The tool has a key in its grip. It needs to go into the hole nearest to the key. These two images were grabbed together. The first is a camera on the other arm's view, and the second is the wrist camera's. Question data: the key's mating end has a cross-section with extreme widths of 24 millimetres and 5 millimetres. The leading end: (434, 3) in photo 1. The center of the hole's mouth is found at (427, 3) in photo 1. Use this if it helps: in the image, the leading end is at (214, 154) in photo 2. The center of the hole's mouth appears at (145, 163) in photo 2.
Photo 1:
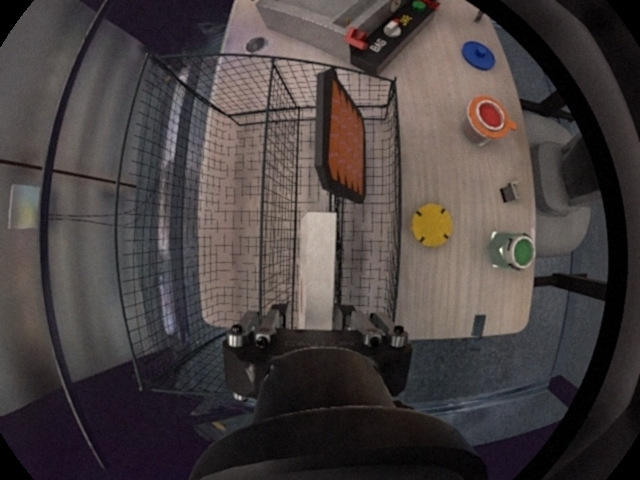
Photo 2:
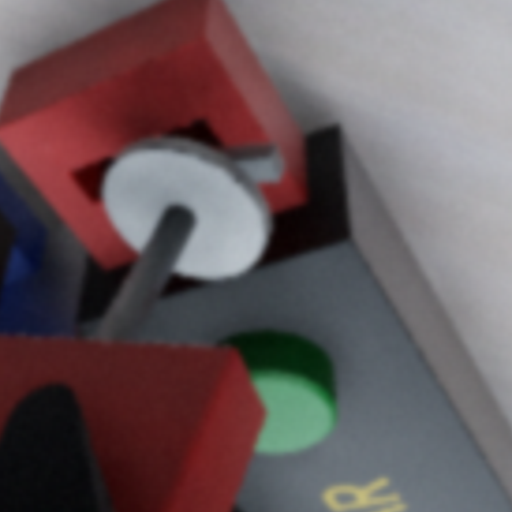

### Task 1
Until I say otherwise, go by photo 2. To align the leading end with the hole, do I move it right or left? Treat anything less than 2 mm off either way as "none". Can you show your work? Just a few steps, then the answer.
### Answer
Leading end at (214, 154), hole at (145, 163)
Gap along the axis ≈ 8.3 mm
Pushed straight in, it lands at (216, 122)
Its miss has a component of 66.0 px right
Scale that way ≈ 5.93 px/mm
Offset = 66.0 / 5.93 = 11.1 mm
So: Left
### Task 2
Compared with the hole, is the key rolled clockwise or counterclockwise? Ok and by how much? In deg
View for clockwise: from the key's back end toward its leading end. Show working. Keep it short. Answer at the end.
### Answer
Across its leading end, its midline runs from (151, 159) to (283, 149)
Matched to the hole, that would run from (155, 165) to (280, 142)
So it's rolled about 7° clockwise
So: Clockwise, 7 deg
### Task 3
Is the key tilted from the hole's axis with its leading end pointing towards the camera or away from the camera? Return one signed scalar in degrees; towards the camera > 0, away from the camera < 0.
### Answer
3
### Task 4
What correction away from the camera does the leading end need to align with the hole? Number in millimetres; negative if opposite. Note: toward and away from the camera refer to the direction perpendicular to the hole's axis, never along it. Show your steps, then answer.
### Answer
Photo 2: leading end at (214, 154), hole at (145, 163)
Photo 1: leading end at (434, 3), hole at (427, 3)
Let g be the gap along the axis, d the offset away from photo 2's camera, and s the offset to the right in photo 2
s ≈ 11.1 mm
In photo 2 it looks -2.8 mm out along the axis: 0.65 g + 0.76 d - 0.04 s = -2.8
In photo 1 it looks 5.1 mm out along the axis: 0.81 g - 0.36 d - 0.47 s = 5.1
Solving: g = 8.2 mm, d = -10.1 mm
So: 10.1
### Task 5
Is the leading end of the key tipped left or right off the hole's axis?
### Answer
Right
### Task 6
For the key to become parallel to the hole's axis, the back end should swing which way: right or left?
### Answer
Right
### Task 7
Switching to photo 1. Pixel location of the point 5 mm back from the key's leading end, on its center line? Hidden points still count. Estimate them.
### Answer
(434, 1)
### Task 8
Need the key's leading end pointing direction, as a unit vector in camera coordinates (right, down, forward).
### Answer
[0.29, 0.25, 0.92]
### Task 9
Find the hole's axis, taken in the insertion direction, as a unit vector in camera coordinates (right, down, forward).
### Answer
[0.15, -0.02, 0.99]
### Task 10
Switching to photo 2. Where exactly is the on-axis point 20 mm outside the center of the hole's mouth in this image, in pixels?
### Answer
(134, 244)
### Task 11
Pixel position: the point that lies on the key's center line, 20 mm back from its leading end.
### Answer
(168, 239)
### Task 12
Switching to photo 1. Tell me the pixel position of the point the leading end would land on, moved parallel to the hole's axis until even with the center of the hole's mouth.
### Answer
(434, 5)
